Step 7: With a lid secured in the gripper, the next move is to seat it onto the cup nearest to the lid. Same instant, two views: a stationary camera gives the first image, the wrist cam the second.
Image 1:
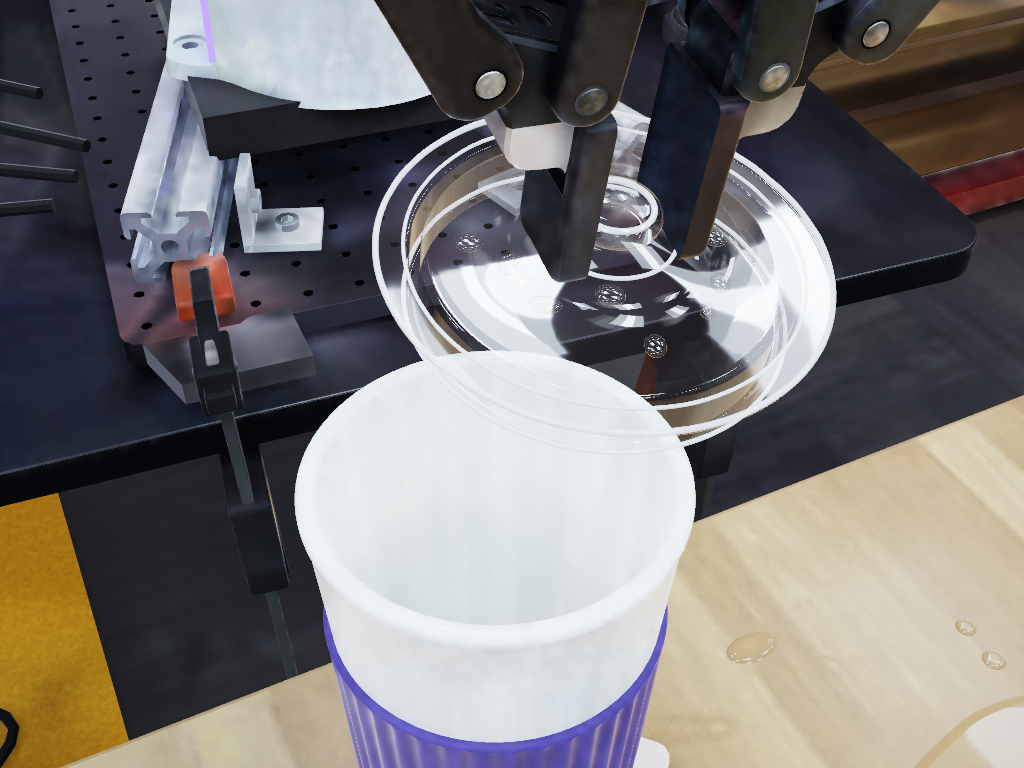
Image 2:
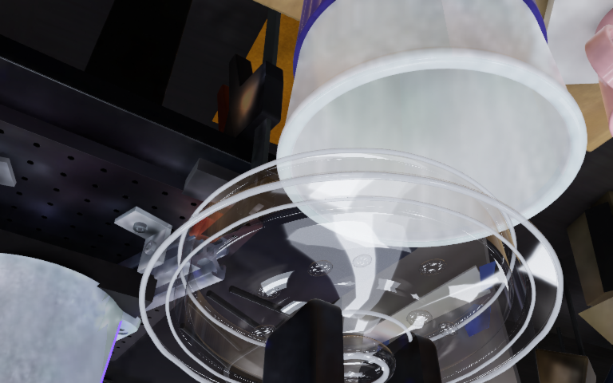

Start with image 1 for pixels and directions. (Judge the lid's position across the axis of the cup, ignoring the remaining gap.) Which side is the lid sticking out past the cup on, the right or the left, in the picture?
right
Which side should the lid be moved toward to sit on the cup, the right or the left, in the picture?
left
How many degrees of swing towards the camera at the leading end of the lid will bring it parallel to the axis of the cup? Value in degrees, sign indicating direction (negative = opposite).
8
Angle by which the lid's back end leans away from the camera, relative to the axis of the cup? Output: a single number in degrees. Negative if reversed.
-8
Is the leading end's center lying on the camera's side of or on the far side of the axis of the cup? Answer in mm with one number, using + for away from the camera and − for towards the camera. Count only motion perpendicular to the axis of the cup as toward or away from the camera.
15.0
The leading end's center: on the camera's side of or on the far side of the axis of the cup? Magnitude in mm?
15.0 mm to the far side
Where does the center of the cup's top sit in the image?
[495, 476]
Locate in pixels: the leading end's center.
[595, 301]
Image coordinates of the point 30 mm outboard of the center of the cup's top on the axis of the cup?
[495, 376]
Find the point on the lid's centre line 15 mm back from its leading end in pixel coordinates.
[606, 249]
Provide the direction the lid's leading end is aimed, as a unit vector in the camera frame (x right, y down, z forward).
[-0.10, 0.65, 0.76]
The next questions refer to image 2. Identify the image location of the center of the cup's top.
[425, 173]
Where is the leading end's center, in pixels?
[345, 272]
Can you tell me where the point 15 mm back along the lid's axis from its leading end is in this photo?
[348, 324]
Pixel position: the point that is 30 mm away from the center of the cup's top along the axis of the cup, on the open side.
[433, 261]
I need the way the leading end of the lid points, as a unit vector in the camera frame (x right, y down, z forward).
[0.00, -0.71, 0.71]
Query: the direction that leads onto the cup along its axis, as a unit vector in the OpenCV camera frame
[0.05, -0.81, 0.59]
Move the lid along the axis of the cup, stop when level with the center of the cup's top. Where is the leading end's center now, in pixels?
[346, 152]
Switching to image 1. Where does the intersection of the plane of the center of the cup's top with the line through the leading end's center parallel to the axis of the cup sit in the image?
[586, 433]
